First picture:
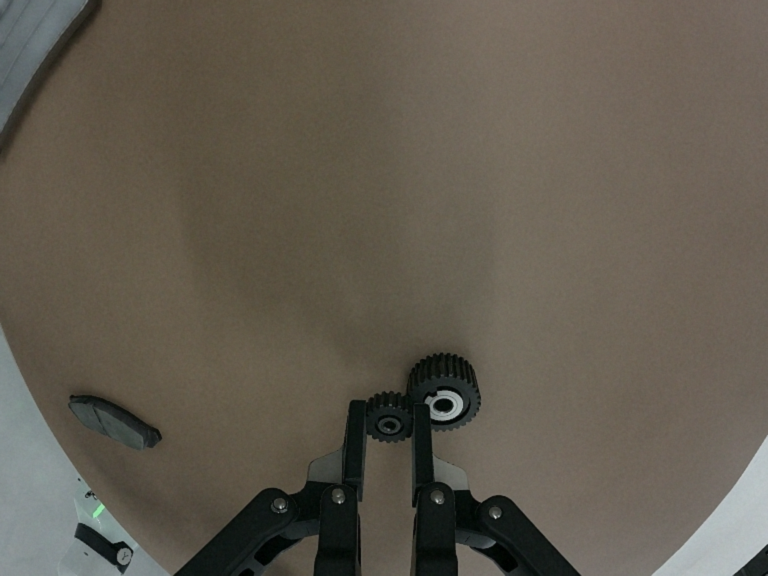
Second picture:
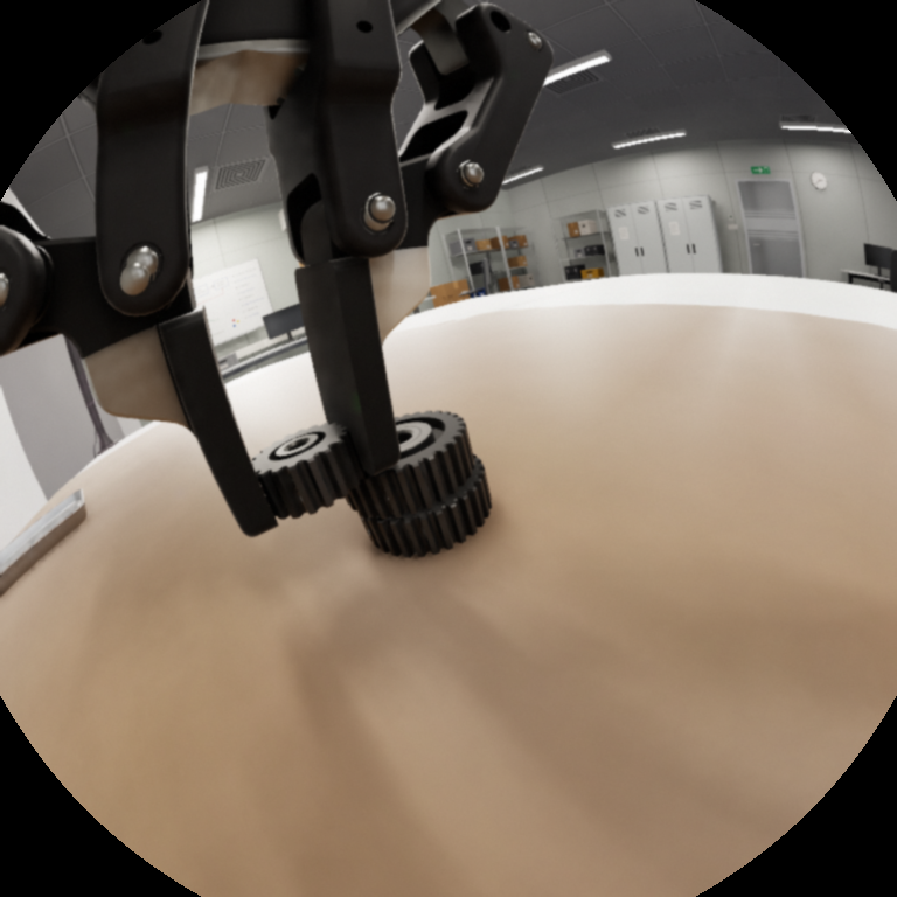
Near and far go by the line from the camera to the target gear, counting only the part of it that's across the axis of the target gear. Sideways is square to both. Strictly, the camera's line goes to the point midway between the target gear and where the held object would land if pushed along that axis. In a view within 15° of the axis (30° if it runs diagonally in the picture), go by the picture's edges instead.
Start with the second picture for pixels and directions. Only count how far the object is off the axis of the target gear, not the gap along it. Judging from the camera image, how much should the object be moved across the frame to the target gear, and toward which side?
20.5 mm toward the right

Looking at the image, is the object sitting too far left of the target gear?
Yes

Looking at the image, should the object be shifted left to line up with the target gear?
No

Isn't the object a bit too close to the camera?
Yes

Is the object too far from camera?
No

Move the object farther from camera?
Yes
